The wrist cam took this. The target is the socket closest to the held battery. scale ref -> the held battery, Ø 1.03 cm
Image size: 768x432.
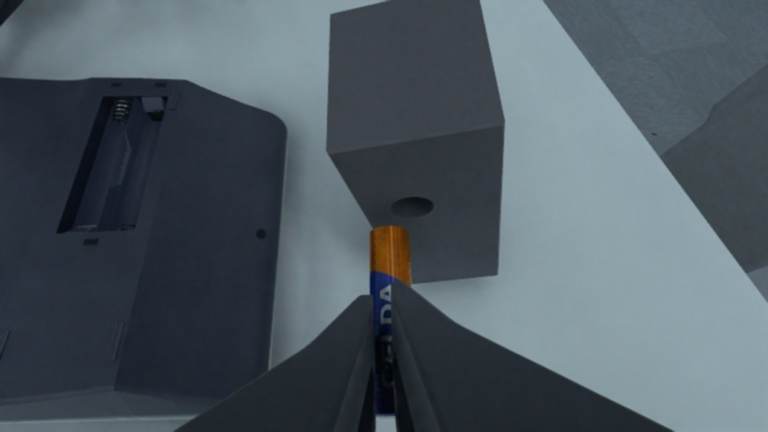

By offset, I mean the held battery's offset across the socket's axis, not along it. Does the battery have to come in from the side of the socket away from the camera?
Yes

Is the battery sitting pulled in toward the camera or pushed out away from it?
Pushed out away from the camera, 1.6 mm.

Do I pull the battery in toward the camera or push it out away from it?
Pull it in toward the camera, 1.6 mm.

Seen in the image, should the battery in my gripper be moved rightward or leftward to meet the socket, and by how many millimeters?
Rightward, 6.4 mm

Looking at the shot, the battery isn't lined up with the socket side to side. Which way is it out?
Left

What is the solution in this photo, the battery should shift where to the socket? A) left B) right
B
